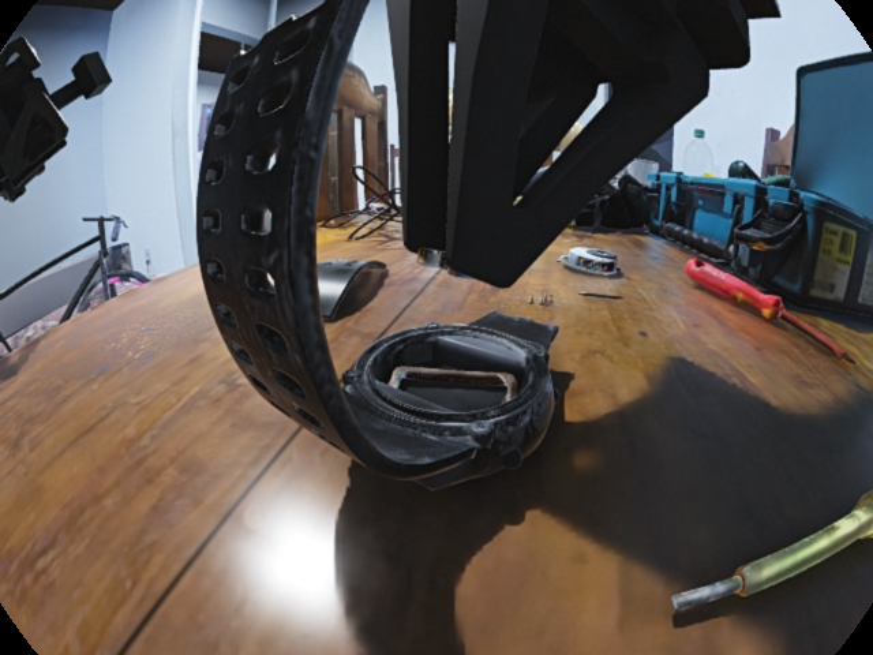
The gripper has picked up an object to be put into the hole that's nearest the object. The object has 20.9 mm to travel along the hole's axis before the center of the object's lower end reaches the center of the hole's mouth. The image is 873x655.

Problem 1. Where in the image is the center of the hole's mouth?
(451, 363)
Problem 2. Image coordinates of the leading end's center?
(460, 273)
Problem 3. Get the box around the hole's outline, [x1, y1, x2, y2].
[372, 331, 530, 412]
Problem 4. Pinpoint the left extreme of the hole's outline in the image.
(374, 361)
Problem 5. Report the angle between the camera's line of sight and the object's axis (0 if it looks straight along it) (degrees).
85
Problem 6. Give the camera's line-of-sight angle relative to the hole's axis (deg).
60
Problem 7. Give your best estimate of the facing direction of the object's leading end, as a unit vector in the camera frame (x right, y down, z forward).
[-0.20, 0.95, 0.25]
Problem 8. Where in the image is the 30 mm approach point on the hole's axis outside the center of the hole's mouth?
(454, 230)
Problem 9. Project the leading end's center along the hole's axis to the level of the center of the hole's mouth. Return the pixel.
(457, 361)
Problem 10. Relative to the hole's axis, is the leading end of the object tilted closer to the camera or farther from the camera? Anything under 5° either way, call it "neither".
closer
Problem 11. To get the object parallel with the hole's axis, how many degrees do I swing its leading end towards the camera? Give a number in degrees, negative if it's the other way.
-10
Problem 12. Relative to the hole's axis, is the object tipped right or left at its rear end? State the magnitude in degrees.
11° right
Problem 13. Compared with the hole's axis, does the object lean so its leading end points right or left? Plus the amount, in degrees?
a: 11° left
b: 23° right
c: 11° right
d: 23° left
a
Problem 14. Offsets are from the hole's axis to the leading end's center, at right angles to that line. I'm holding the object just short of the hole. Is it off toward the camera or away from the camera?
It's off away from the camera.
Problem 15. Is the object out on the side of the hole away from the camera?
Yes
